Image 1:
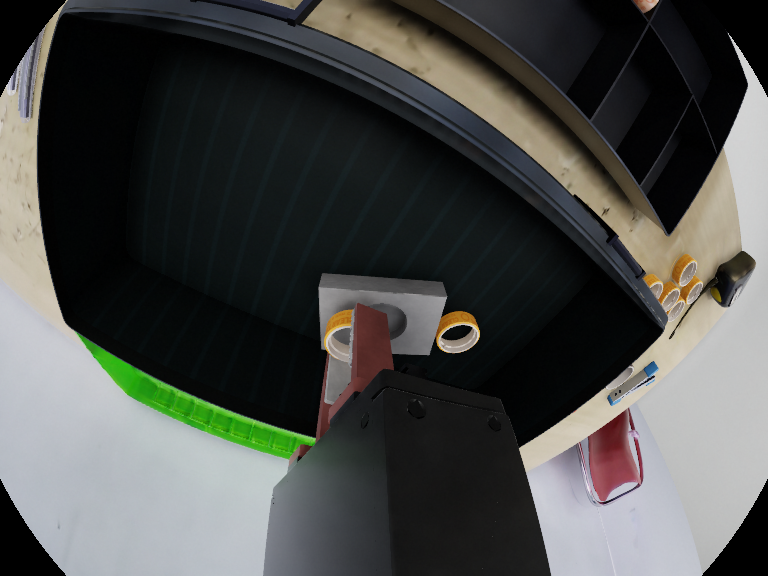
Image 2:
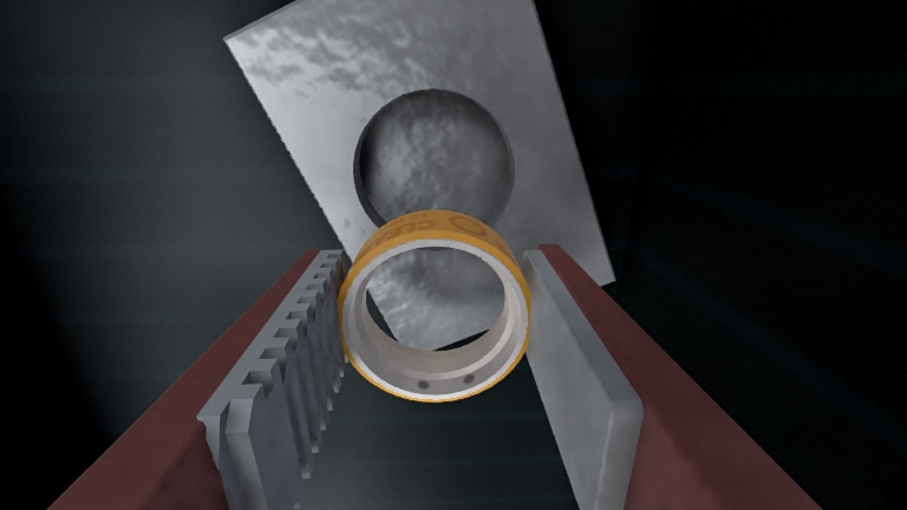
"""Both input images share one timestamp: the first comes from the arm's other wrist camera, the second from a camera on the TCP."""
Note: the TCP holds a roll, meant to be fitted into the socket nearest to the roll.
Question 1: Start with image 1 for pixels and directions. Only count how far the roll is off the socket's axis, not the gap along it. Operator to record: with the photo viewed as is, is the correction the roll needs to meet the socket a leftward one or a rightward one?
Rightward
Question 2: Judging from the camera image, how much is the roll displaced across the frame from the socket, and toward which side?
18.0 mm toward the left
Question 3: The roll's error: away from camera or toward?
Toward the camera.
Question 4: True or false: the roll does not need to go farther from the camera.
False
